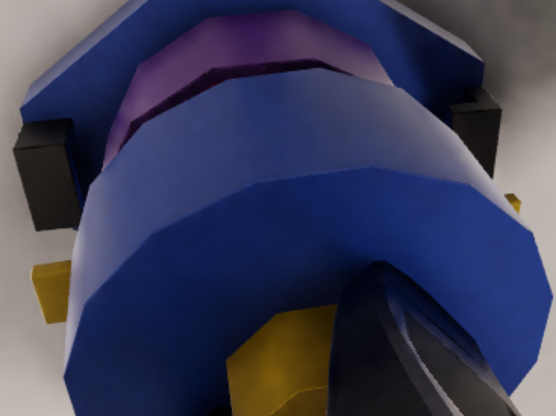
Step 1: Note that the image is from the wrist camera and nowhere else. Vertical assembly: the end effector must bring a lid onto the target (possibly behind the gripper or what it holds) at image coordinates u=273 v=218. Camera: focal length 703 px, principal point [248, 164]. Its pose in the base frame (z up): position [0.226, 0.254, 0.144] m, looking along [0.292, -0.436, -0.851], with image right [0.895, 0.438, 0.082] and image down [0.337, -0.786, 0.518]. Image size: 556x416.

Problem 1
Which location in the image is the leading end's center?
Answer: [281, 251]

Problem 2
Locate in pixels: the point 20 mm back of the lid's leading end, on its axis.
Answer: [307, 336]

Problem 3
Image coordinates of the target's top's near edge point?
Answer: [242, 61]

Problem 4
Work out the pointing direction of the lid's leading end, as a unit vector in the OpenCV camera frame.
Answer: [-0.15, -0.55, 0.82]

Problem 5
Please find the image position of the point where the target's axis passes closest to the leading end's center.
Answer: [277, 239]

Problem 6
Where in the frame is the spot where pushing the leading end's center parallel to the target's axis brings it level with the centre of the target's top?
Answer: [277, 229]

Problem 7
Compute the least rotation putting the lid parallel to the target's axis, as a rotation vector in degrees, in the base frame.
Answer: [-1, -5, 0]

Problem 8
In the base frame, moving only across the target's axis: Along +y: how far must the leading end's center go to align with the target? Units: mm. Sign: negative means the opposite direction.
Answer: 2.0

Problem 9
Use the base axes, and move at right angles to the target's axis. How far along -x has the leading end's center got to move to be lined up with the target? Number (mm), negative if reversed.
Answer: 1.9

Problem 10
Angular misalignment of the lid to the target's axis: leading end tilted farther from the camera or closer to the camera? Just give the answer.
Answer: Closer

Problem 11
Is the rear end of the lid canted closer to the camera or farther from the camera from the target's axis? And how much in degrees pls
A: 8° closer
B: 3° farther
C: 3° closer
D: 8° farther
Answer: B

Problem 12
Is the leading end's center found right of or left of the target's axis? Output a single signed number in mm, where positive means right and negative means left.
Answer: 0.4

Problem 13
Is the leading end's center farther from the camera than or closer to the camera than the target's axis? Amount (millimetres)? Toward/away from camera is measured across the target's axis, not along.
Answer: 2.7 mm farther

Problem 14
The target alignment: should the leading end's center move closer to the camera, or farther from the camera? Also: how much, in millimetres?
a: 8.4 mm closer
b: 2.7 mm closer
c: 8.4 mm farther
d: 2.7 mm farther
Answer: b

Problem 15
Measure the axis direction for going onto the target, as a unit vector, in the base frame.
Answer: [0.00, 0.00, -1.00]

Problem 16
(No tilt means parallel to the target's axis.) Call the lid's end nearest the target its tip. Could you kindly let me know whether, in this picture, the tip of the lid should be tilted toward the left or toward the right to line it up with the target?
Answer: The tip should be tilted toward the right.

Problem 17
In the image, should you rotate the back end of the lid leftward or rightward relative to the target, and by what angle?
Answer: Leftward, 4°
